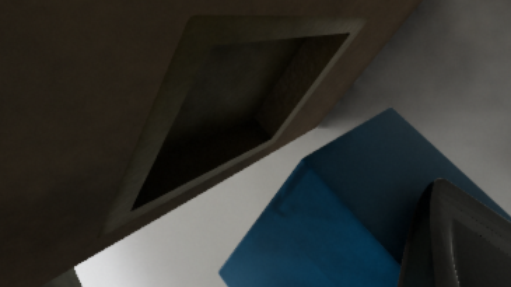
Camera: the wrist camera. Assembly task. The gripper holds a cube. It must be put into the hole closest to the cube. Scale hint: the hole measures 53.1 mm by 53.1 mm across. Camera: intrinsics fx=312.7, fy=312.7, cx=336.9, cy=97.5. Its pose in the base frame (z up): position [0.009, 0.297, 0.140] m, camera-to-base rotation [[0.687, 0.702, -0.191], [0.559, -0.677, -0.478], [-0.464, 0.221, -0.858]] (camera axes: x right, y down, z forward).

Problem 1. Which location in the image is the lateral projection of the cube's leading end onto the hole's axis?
(311,177)
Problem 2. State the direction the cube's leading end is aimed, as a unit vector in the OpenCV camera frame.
[-0.69, -0.67, 0.26]
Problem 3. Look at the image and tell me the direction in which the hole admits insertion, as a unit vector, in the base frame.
[-1.00, 0.00, 0.00]
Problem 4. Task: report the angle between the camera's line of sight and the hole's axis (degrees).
71°
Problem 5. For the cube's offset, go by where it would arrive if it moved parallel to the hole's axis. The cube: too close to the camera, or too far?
Too far
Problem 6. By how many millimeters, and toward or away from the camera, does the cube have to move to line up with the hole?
12.9 mm toward the camera.
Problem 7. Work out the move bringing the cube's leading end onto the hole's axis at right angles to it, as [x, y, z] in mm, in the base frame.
[0.0, 9.1, 9.1]
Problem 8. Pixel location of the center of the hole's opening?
(253,111)
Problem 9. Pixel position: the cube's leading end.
(312,180)
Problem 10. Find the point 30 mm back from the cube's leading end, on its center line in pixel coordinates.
(386,262)
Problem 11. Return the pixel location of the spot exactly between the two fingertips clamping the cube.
(389,267)
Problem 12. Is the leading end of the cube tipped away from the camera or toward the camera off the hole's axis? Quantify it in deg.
Away, 4°
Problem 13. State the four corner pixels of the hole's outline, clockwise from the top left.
(210,45), (351,32), (271,139), (129,212)
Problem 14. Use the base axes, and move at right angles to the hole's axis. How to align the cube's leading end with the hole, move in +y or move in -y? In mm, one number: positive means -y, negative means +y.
-9.1
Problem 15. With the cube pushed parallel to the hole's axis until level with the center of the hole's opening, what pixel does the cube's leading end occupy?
(261,123)
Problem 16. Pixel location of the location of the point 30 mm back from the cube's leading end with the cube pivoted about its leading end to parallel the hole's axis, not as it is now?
(384,261)
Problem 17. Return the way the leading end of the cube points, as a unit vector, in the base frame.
[-1.00, -0.06, -0.05]
